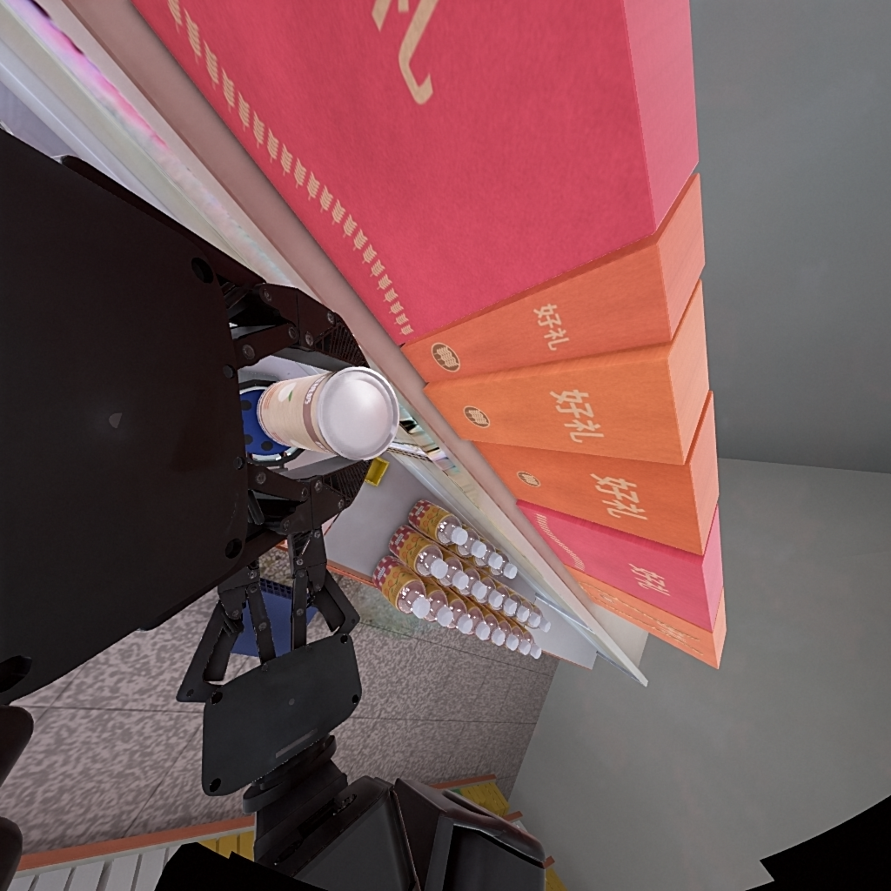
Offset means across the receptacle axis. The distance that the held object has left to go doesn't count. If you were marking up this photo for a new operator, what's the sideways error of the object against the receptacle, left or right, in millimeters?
Right, 23.0 mm

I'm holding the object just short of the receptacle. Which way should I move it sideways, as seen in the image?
Left.

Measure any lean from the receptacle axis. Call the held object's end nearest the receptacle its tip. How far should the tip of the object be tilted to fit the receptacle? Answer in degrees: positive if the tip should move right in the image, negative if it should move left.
+14°

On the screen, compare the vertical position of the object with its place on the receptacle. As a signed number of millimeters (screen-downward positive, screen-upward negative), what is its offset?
-9.4 mm
